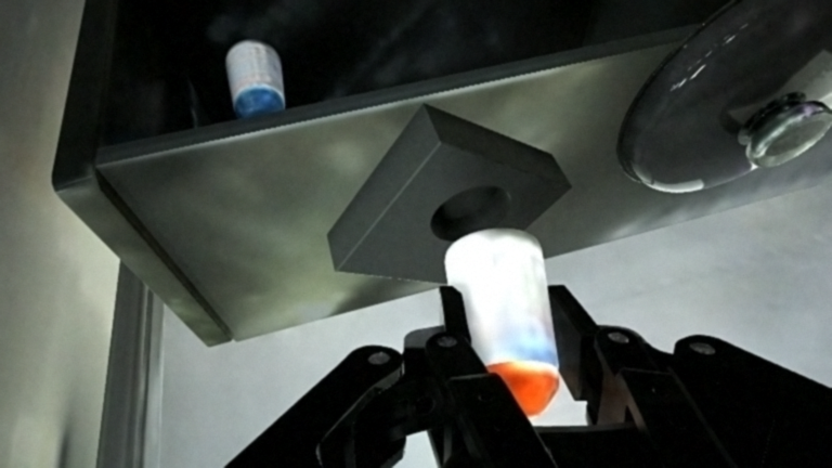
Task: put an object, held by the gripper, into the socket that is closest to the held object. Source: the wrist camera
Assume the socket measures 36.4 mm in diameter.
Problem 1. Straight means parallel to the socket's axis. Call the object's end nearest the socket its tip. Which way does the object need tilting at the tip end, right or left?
Left

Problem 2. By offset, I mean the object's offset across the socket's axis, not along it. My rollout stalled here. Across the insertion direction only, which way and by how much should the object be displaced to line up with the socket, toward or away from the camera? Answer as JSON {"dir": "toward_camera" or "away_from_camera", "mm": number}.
{"dir": "away_from_camera", "mm": 15.1}

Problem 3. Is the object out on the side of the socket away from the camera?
No
